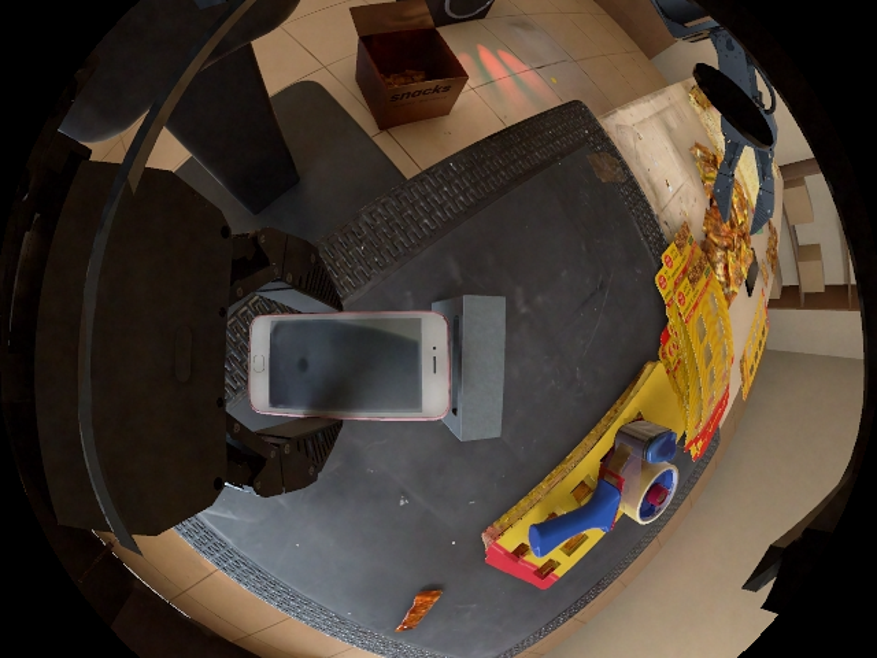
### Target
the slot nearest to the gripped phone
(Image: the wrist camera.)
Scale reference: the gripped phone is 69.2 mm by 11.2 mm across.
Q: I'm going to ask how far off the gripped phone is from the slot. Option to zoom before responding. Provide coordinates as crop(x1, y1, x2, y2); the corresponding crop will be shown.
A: crop(60, 140, 520, 600)
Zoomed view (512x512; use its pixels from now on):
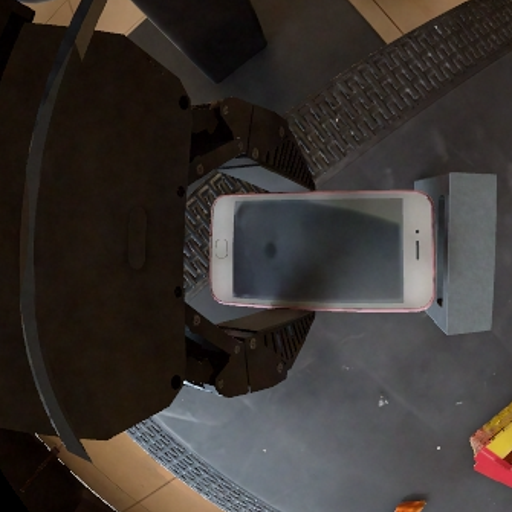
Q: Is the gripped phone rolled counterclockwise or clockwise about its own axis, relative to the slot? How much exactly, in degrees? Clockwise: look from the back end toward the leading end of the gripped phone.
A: counterclockwise, 10.0 degrees
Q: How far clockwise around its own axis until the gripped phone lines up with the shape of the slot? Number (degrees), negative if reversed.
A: +10.0
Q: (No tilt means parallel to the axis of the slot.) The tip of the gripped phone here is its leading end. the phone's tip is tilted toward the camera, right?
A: yes
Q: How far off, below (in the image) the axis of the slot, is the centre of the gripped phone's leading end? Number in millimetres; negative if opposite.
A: -1.2
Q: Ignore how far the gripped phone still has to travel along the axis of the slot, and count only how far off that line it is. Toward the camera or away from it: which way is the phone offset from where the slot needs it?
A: Toward
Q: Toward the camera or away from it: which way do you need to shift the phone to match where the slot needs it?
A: Away
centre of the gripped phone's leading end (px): (434, 250)
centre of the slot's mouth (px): (440, 252)
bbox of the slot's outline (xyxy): [436, 195, 444, 308]
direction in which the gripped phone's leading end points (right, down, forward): [1.00, -0.01, 0.05]
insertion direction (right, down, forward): [0.97, 0.01, 0.25]
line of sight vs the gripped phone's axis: 85.3 degrees
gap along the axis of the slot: 9.5 mm
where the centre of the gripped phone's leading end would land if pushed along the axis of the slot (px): (450, 249)
